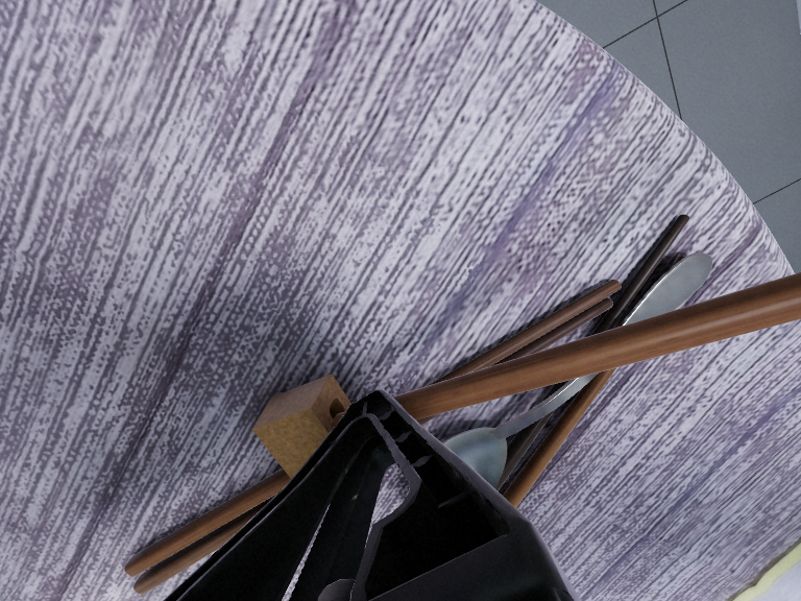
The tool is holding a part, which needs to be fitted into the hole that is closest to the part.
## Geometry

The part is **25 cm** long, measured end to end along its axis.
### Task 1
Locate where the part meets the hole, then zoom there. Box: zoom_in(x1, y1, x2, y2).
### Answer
zoom_in(240, 340, 370, 470)
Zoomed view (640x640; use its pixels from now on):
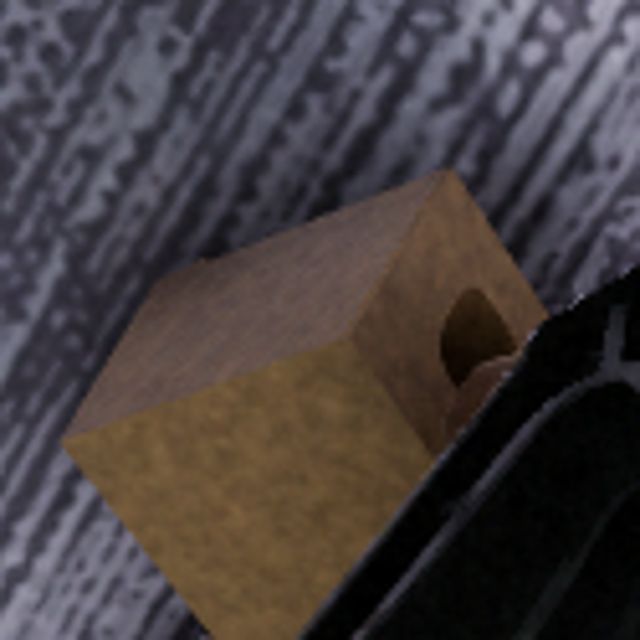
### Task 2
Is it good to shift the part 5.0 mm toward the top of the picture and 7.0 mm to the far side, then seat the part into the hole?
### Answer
Not yet. Tilt the part's rear end 7° to the far side, pivoting on its leading end. Then make that move, and guide it straight in.
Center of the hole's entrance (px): (480, 353)
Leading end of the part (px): (480, 428)
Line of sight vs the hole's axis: 55°
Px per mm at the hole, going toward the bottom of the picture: 13.8
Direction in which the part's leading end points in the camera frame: [-0.82, 0.38, 0.42]
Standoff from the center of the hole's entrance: 3.5 mm
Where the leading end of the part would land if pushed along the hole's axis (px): (441, 441)
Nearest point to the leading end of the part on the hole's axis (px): (518, 340)
